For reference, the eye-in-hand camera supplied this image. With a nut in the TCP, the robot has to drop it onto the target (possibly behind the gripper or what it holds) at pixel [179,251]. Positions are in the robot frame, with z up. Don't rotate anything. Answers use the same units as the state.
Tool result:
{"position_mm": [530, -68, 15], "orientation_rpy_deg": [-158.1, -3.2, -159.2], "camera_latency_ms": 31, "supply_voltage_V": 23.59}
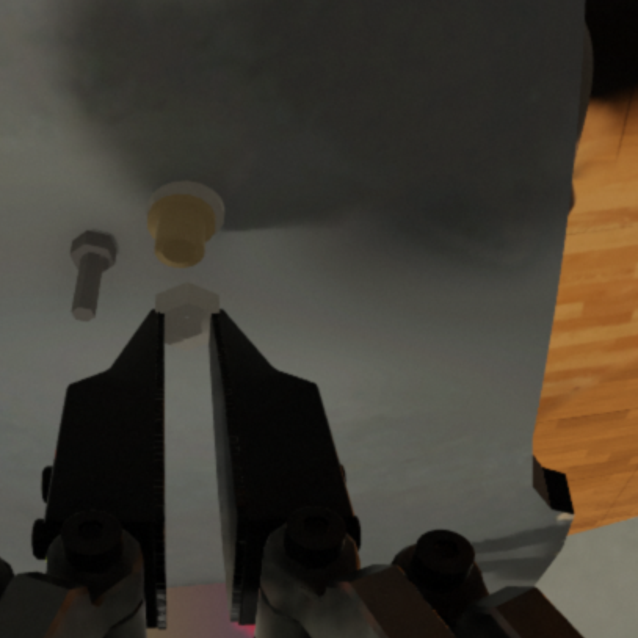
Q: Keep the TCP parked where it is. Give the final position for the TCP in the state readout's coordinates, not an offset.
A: [530, -68, 15]
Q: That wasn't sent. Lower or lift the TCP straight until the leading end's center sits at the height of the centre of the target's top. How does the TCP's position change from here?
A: [0, 0, -15]
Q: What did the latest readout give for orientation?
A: [-158.1, -3.2, -159.2]
